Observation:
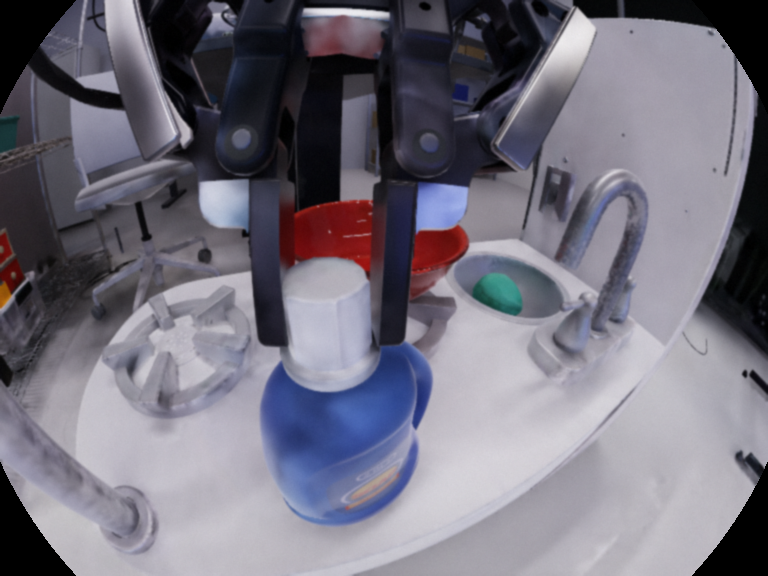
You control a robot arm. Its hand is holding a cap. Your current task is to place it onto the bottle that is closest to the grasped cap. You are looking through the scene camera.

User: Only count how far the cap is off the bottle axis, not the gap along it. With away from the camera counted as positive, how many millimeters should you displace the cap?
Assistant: 2 mm

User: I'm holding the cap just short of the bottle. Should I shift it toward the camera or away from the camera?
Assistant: I should shift it away from the camera.

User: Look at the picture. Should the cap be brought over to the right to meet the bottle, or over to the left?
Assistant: right

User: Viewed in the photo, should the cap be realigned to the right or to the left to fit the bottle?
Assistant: Right

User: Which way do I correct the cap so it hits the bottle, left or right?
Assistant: right
